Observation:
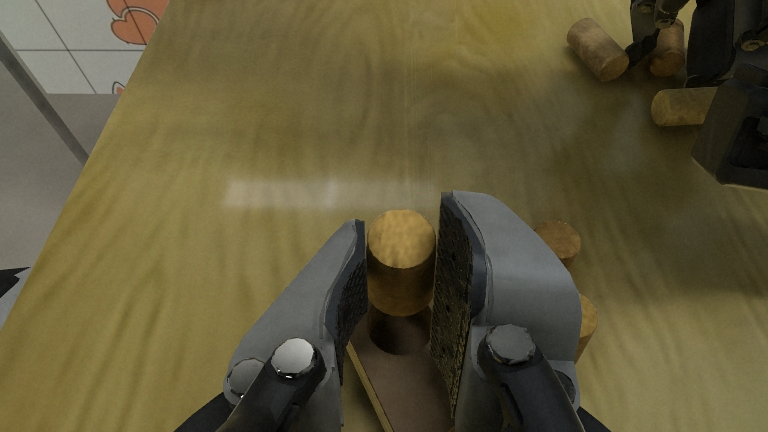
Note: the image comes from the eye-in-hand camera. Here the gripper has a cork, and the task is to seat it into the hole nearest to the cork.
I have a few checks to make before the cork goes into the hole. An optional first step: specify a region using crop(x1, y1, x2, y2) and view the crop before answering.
crop(320, 190, 540, 410)
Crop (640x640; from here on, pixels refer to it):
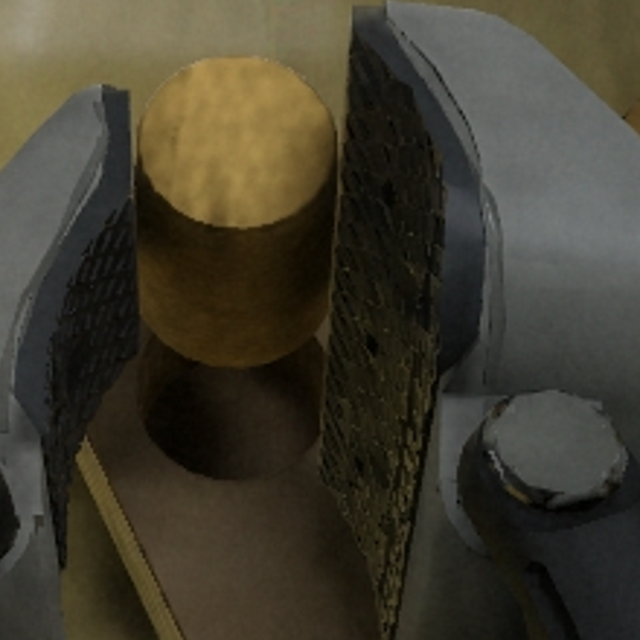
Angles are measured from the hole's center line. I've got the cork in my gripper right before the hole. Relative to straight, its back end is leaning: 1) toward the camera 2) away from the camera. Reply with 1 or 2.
1
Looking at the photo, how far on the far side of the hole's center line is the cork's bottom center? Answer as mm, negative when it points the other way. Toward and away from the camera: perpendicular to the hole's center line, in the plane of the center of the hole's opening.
3.7
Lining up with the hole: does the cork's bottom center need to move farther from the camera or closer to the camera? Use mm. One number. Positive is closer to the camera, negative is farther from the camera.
3.7
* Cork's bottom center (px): (233, 268)
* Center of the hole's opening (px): (233, 384)
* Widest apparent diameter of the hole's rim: 199 px
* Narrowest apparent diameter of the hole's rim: 185 px
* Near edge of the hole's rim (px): (232, 481)
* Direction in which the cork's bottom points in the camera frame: [0.02, 0.50, 0.86]
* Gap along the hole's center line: 21.6 mm
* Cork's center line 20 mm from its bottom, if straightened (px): (234, 167)
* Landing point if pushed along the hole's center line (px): (232, 355)
